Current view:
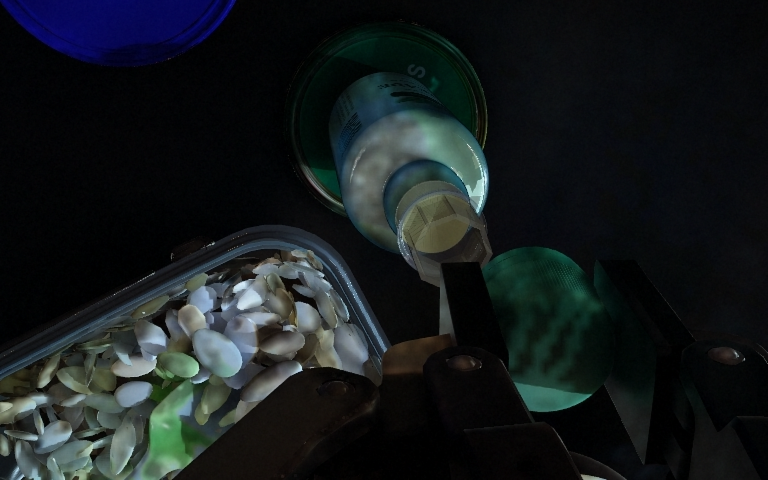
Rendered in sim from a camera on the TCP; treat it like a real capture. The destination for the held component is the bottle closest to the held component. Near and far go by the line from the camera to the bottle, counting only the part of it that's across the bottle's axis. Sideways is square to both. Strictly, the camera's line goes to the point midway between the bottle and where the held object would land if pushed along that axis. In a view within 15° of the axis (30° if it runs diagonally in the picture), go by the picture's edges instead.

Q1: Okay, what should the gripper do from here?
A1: Swing the held component's back end 5° right, pivoting on its leading end. Move the held component 9 mm left. Then push it straight on.
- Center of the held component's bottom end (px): (528, 303)
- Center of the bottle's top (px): (452, 252)
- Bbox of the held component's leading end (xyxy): [466, 245, 590, 359]
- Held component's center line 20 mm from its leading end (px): (548, 351)
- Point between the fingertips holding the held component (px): (532, 307)
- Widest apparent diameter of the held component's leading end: 126 px
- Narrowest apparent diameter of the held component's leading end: 111 px
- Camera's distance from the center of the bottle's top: 22.3 cm
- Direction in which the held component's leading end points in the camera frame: [-0.03, -0.36, 0.93]
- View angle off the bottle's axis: 22°
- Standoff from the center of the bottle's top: 47 mm
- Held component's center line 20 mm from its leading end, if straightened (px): (557, 347)
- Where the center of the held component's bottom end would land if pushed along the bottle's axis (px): (479, 230)
